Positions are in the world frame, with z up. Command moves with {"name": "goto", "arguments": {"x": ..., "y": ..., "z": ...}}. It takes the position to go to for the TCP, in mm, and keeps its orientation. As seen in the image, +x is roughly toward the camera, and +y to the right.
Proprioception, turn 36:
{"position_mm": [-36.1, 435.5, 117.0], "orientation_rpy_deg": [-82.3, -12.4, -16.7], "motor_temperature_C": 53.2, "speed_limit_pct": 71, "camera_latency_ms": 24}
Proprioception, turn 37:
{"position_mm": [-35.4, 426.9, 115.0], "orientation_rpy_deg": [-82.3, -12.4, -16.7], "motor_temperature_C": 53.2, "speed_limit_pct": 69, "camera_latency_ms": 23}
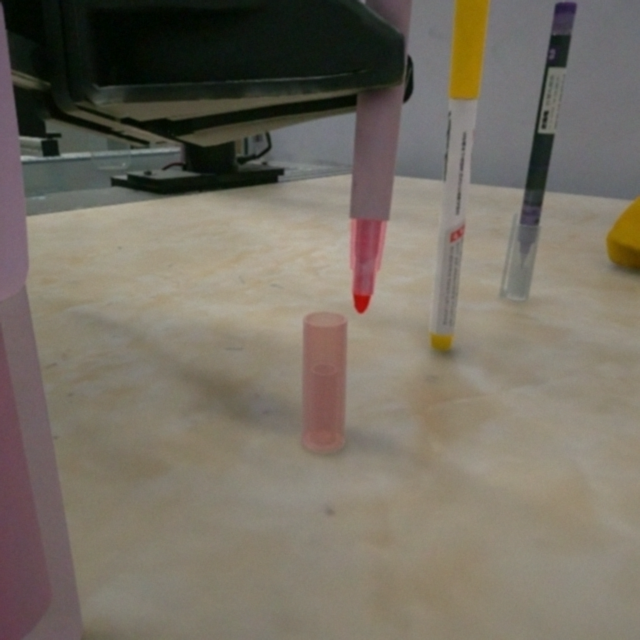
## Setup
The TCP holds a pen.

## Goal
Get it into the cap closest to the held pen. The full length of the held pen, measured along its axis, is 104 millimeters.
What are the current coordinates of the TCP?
[-35.4, 426.9, 115.0]

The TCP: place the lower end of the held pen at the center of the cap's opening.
{"name": "goto", "arguments": {"x": -36.3, "y": 417.0, "z": 113.1}}
